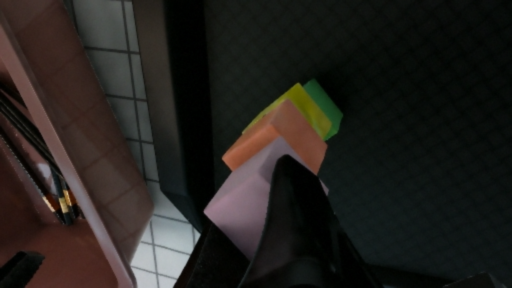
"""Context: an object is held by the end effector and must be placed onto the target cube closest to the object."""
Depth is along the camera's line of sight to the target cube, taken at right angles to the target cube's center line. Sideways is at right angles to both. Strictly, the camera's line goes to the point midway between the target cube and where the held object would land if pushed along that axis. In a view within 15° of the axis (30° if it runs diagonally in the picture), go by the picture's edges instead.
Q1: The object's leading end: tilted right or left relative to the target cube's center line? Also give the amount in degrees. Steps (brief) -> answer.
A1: Leading end at (278, 180)
30 mm back along its center line: (260, 218)
If it were straight, that would be at (259, 217)
The difference has a component of 1.2 px right
At about 2.48 px/mm, that's 1.2 / 2.48 = 0.5 mm
Its back end leans asin(0.5 / 30) = 1° that way, so its leading end points left
So: left, 1 degree
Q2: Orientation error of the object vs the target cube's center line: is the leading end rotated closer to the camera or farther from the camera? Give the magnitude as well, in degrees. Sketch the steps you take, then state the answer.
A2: If it were straight, the object would be seen about 34° from end-on
It's seen about 34° from end-on
Its back end leans 34 - 34 = 0°
So: 0 degrees
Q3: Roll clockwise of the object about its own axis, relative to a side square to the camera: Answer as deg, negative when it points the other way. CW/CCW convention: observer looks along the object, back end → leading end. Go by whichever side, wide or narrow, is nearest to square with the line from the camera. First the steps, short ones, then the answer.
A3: Across its leading end, its midline runs from (254, 154) to (302, 206)
Square to the camera, that would run from (246, 164) to (311, 197)
So it's rolled about 25° clockwise
So: +25
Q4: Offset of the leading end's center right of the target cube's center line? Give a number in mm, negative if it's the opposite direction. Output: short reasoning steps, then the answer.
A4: Leading end at (278, 180), target cube at (267, 168)
Gap along the axis ≈ 2.6 mm
Pushed straight on, it lands at (280, 178)
Its miss has a component of 16.2 px right
Scale that way ≈ 2.09 px/mm
Offset = 16.2 / 2.09 = 7.8 mm
So: +7.8
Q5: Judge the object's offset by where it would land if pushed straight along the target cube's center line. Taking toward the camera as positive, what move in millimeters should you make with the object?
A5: 1.2 mm
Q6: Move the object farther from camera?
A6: No
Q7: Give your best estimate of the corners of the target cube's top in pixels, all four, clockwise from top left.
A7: (219, 158), (269, 120), (317, 177), (265, 210)
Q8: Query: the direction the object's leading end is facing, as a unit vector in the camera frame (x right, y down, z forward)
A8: [0.30, -0.42, 0.86]
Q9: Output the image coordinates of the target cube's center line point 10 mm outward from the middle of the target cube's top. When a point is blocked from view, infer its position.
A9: (260, 178)
